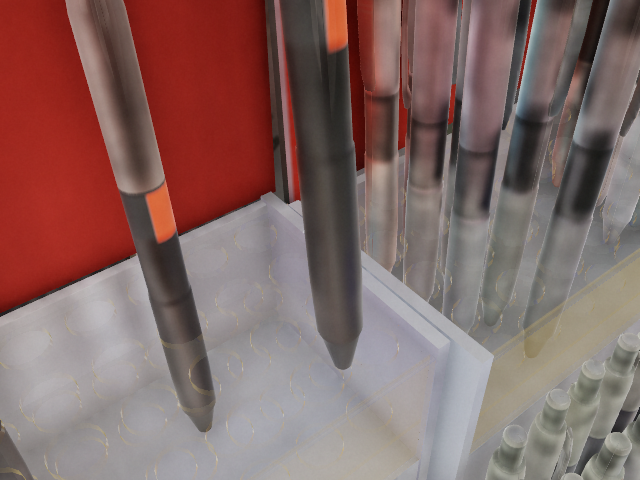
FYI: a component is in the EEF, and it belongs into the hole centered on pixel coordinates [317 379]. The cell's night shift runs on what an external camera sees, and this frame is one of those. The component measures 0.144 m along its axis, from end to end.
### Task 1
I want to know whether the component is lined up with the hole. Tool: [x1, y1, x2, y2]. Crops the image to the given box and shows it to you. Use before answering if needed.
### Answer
[230, 240, 420, 430]
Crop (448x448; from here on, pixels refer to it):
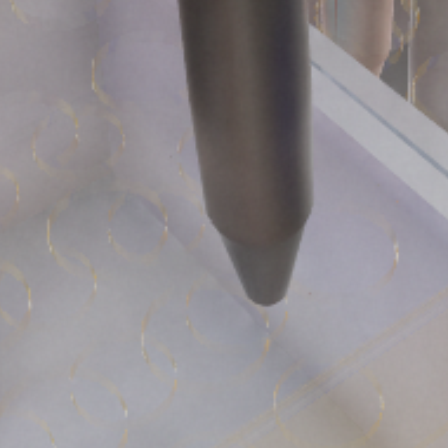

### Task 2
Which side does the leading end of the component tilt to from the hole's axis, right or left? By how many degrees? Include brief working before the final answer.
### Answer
Leading end at (267, 297)
30 mm back along its center line: (248, 66)
If it were straight, that would be at (272, 81)
The difference has a component of 24.0 px left
At about 11.69 px/mm, that's 24.0 / 11.69 = 2.1 mm
Its back end leans asin(2.1 / 30) = 4° that way, so its leading end points right
Answer: 4° right

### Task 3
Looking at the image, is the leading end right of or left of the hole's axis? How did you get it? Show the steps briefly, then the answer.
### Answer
Leading end at (267, 297), hole at (205, 329)
Gap along the axis ≈ 3.4 mm
Pushed straight in, it lands at (266, 318)
Its miss has a component of 61.2 px right
Scale that way ≈ 10.01 px/mm
Offset = 61.2 / 10.01 = 6.1 mm
Answer: right

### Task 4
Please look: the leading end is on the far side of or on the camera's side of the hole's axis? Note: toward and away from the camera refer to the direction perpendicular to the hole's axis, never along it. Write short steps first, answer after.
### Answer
Leading end at (267, 297), hole at (205, 329)
Gap along the axis ≈ 3.4 mm
Pushed straight in, it lands at (266, 318)
Its miss has a component of 10.9 px away from the camera
Scale that way ≈ 8.31 px/mm
Offset = 10.9 / 8.31 = 1.3 mm
Answer: far side

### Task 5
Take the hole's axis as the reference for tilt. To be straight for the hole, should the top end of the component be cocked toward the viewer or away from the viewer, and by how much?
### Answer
Toward the viewer, 4°

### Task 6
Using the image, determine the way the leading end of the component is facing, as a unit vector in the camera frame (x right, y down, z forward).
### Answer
[0.08, 0.79, 0.61]
